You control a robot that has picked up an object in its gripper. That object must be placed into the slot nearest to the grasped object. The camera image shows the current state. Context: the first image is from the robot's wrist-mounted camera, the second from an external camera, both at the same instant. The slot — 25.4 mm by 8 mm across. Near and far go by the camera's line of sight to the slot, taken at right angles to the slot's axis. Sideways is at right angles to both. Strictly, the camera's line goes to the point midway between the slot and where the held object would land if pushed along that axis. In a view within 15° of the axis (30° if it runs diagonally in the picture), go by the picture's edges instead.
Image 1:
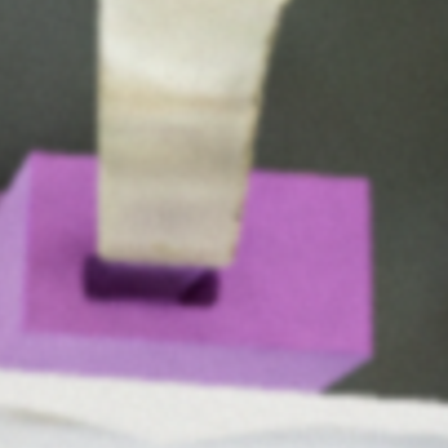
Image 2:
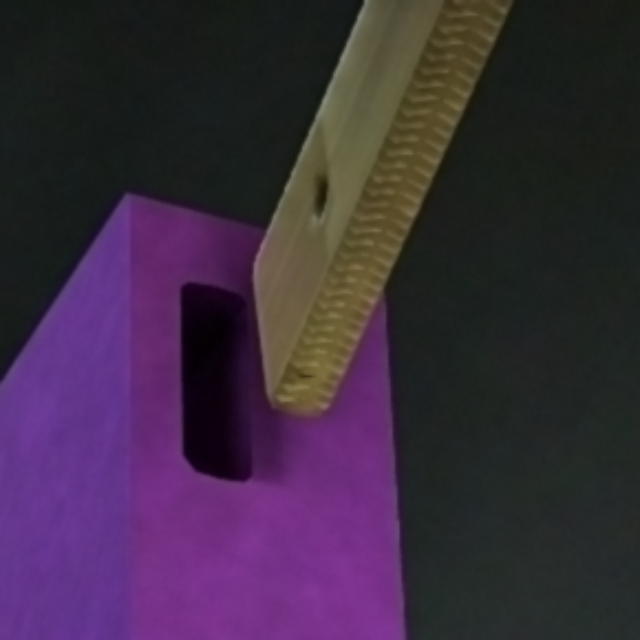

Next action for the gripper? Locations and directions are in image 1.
Swing the object's back end 11 degrees right and 5 degrees up in the image, pivoting on its leading end. Shift the object 0.6 mm left and 3.9 mm down in the image. Then slide it straight in.
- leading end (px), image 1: (166, 247)
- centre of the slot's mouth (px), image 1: (151, 281)
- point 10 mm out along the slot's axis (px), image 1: (163, 267)
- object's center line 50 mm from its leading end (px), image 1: (174, 193)
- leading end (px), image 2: (283, 349)
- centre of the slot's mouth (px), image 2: (215, 380)
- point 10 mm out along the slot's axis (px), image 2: (255, 328)
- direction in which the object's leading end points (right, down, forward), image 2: [-0.30, 0.67, 0.68]
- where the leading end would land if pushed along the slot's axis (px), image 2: (249, 392)
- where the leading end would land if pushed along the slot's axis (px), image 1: (155, 259)
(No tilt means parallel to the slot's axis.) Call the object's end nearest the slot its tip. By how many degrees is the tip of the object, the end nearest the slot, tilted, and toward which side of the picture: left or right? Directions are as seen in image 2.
10° to the right
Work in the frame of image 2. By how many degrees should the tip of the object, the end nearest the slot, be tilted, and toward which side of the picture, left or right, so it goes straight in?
10° to the left
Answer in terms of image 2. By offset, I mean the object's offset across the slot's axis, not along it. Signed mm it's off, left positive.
-3.7 mm
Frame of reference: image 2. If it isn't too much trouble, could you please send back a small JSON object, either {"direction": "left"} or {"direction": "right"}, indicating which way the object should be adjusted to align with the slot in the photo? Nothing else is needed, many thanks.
{"direction": "left"}
